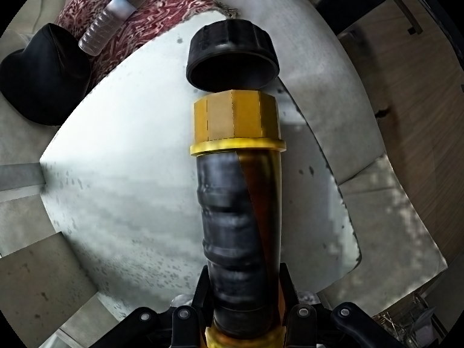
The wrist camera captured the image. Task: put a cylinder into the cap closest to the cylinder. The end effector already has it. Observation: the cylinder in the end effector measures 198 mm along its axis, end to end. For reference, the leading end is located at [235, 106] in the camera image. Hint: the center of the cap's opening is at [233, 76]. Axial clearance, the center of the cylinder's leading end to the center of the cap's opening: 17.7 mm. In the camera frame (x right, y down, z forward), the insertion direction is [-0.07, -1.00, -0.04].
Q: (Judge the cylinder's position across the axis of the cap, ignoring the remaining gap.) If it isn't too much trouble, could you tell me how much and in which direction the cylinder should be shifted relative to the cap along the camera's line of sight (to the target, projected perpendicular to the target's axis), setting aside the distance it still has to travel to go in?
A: 2.5 mm toward the camera
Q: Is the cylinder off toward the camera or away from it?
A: away
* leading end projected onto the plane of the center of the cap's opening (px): [233, 78]
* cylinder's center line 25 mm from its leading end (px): [238, 151]
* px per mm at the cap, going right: 1.8
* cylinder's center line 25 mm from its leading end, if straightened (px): [238, 151]
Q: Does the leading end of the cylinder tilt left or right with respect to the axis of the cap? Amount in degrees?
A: 1° right
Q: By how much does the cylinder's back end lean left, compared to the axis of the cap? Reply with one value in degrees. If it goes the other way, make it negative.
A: 1
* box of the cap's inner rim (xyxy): [191, 53, 275, 92]
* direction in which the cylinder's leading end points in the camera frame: [-0.06, -1.00, -0.03]
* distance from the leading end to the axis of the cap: 2.5 mm
